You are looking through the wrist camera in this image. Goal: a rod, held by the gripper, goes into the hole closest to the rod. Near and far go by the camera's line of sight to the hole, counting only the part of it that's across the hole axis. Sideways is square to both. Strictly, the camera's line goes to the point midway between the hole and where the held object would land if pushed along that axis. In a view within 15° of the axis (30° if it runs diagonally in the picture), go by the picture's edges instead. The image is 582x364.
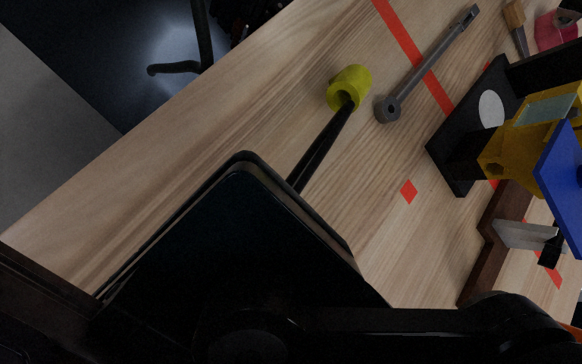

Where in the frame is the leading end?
[350, 103]
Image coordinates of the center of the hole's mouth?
[342, 98]
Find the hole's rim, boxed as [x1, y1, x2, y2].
[333, 89, 351, 107]
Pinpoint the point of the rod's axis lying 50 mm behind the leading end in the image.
[320, 147]
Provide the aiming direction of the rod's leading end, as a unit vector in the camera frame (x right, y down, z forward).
[0.50, -0.71, 0.50]
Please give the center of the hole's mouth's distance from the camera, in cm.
20.0 cm
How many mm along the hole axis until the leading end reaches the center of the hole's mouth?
5 mm
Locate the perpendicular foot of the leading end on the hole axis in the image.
[339, 102]
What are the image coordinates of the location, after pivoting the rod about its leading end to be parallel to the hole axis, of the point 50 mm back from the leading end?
[323, 143]
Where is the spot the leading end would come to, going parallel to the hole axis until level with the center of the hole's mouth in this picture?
[353, 100]
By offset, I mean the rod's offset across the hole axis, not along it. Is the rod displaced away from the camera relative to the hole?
No
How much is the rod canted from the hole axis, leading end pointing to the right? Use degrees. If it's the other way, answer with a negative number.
0
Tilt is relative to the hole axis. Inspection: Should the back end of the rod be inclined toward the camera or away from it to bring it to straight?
The back end should be inclined 5° toward the camera.
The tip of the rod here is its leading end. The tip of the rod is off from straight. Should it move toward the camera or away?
away
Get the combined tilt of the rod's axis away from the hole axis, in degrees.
5°
